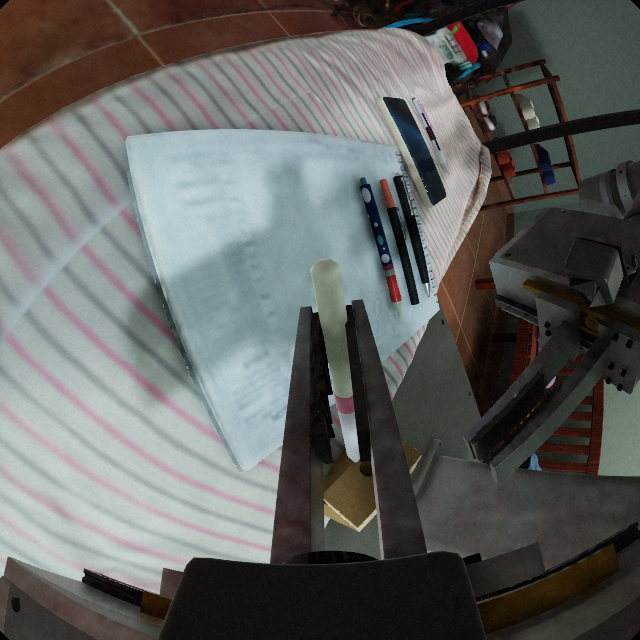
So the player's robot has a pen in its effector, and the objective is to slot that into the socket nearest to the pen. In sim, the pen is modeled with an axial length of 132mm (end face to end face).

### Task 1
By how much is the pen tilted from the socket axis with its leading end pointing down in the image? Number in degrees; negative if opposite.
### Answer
+7
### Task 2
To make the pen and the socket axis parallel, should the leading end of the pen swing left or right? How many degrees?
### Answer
1° left
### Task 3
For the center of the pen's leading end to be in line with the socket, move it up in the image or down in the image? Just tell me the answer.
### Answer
down
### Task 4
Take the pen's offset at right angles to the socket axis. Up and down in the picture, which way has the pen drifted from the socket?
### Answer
Up
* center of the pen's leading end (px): [355, 460]
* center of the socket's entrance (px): [368, 468]
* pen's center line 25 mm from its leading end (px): [353, 442]
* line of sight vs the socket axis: 15°
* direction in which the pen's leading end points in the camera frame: [0.15, 0.75, 0.65]
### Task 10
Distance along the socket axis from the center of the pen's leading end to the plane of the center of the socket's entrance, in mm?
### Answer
Unclear from nearly end-on: roughly 0 to 18 mm. A look from the side would settle it.
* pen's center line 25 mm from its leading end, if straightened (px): [354, 447]
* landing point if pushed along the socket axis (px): [356, 465]
